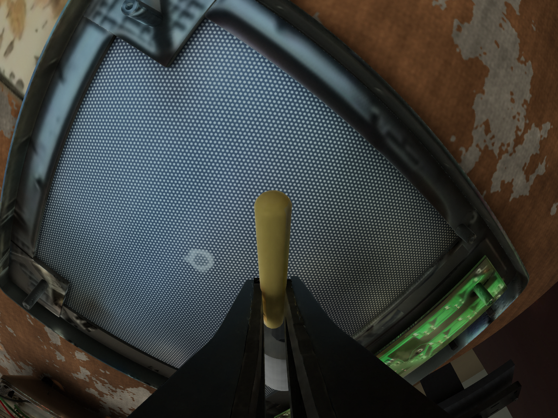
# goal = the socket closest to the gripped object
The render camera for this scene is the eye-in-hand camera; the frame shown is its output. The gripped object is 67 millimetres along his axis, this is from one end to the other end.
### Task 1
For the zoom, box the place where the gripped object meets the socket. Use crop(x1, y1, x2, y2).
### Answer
crop(230, 270, 330, 370)
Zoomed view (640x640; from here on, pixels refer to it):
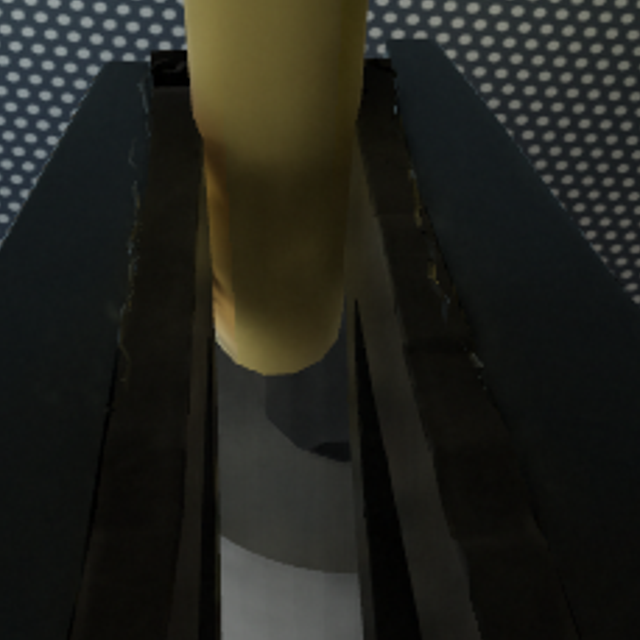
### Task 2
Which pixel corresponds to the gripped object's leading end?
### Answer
[276, 327]
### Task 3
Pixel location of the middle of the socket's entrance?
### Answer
[353, 371]
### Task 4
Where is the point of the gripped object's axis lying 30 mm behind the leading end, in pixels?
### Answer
[275, 101]
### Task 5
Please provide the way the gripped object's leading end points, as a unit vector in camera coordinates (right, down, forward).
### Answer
[-0.01, 0.69, 0.72]
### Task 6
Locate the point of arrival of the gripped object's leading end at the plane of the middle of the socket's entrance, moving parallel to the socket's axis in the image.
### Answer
[278, 370]
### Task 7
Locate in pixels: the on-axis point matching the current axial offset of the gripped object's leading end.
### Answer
[354, 328]
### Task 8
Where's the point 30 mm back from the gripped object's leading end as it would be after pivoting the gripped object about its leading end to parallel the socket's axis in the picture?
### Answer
[264, 31]
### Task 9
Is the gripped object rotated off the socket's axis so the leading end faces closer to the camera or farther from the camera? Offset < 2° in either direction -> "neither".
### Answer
farther
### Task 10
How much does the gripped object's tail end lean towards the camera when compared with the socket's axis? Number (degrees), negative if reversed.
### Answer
7.9
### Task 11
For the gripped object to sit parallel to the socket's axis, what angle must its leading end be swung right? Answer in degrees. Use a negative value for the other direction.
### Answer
1.0
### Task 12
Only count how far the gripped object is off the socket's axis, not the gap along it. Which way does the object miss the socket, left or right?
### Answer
left
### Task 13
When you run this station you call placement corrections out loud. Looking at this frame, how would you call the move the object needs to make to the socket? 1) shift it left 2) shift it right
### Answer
2
